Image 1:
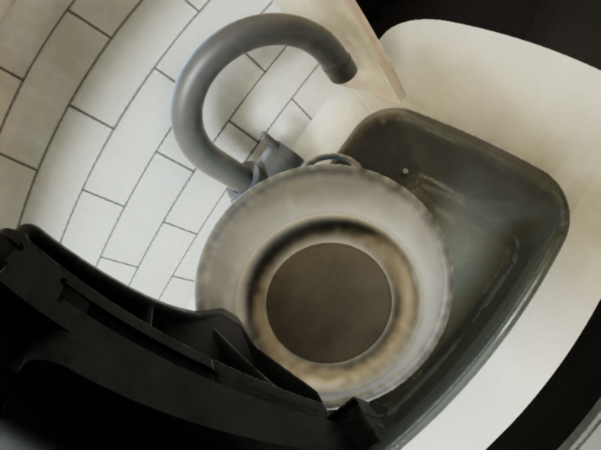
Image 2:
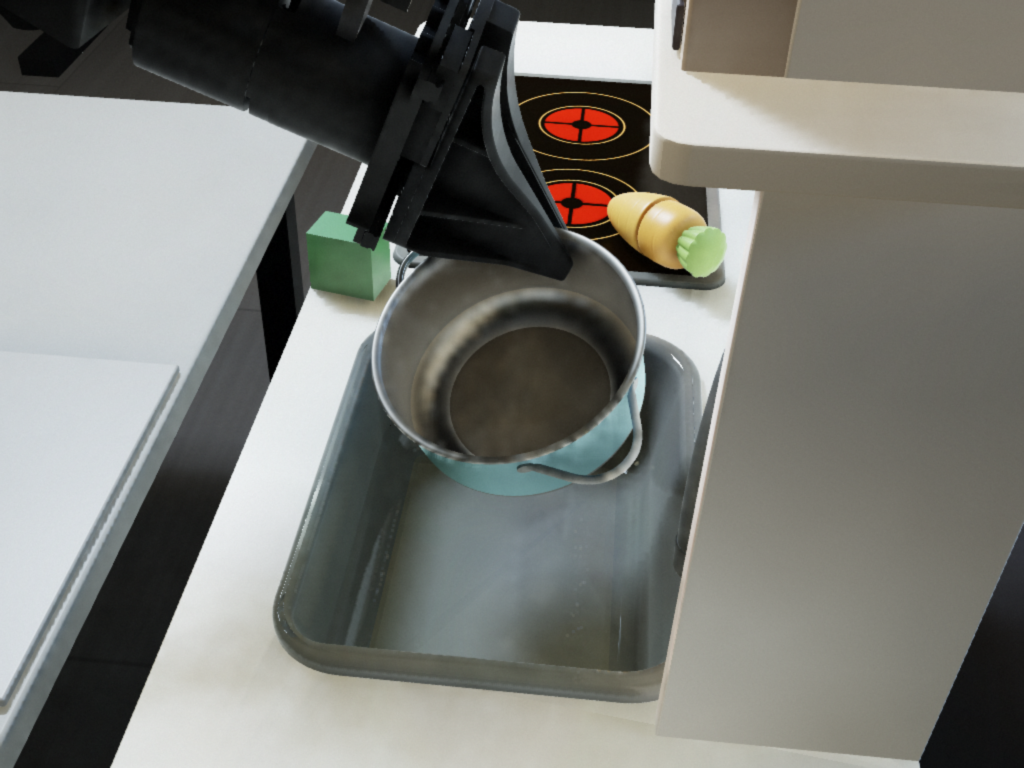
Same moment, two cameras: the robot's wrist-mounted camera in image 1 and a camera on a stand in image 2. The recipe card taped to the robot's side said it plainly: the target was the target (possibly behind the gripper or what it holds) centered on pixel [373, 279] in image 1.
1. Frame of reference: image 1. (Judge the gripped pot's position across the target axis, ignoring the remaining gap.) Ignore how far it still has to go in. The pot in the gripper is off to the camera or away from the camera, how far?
Away from the camera, 15.1 mm.
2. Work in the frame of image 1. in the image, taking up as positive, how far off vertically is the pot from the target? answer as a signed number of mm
-20.1 mm
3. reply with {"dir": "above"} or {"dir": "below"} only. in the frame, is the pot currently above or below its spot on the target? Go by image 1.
{"dir": "below"}
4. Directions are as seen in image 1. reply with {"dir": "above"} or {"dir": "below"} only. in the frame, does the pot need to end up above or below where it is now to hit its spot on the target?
{"dir": "above"}
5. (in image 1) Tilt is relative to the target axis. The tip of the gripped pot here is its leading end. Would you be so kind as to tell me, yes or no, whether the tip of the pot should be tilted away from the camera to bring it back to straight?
No
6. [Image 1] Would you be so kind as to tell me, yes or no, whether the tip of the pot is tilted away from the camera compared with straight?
Yes
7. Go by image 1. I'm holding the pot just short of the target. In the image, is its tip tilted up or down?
Down
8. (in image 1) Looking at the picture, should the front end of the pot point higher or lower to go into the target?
higher
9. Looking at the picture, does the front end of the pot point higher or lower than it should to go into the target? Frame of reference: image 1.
lower
